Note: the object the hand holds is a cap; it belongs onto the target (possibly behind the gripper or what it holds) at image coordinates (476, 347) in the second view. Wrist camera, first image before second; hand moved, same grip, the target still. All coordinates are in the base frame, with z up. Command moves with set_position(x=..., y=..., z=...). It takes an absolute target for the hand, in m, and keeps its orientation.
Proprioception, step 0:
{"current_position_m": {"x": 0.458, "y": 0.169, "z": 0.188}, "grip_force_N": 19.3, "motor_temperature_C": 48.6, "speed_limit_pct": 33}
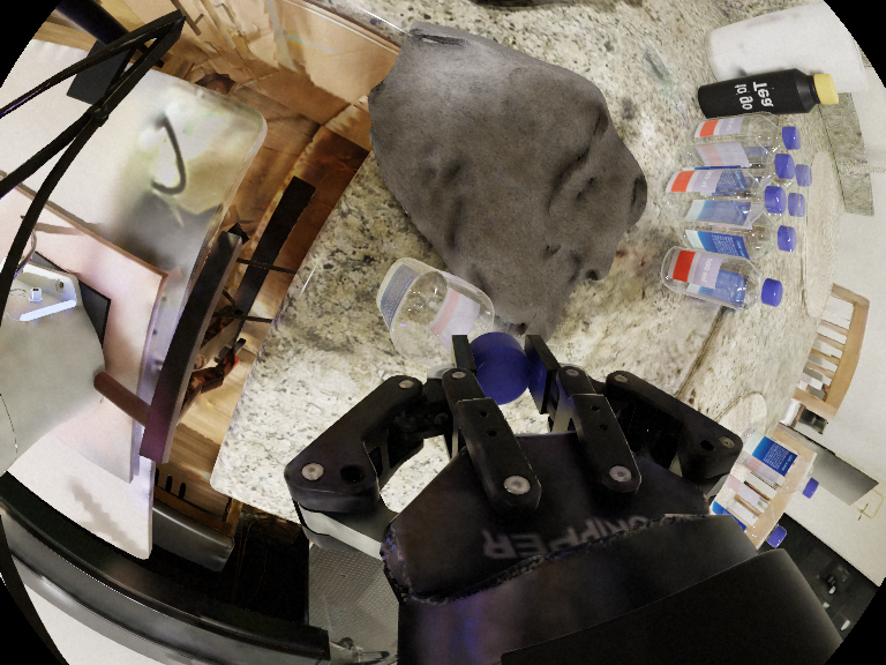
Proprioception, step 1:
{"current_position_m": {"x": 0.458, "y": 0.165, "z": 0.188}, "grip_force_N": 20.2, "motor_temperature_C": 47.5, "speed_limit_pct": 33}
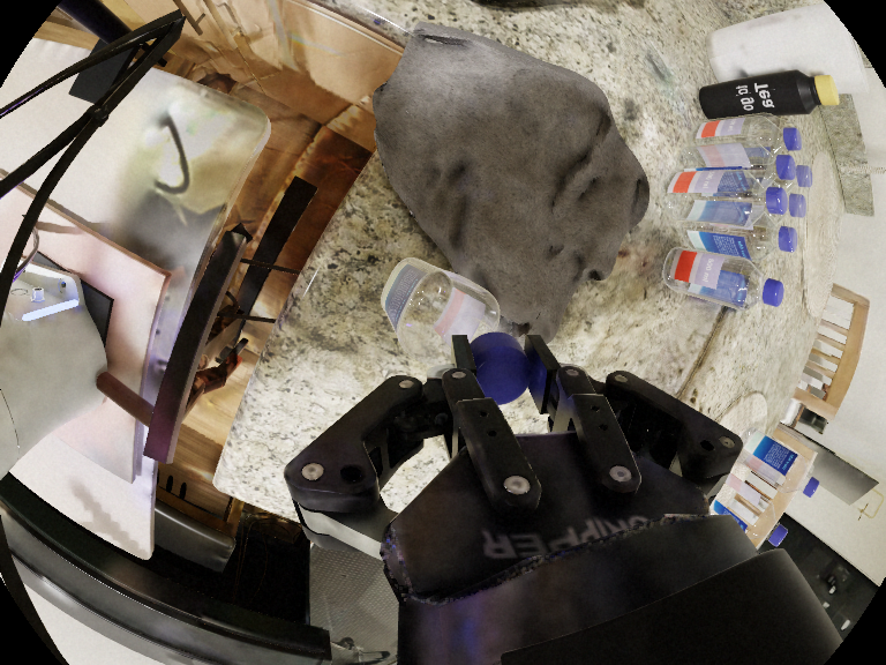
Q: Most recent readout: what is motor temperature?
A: 47.5 C
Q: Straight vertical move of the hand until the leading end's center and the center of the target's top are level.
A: set_position(x=0.458, y=0.165, z=0.174)
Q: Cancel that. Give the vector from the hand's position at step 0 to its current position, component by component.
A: {"x": 0.000, "y": -0.004, "z": 0.000}
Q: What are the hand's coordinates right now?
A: {"x": 0.458, "y": 0.165, "z": 0.188}
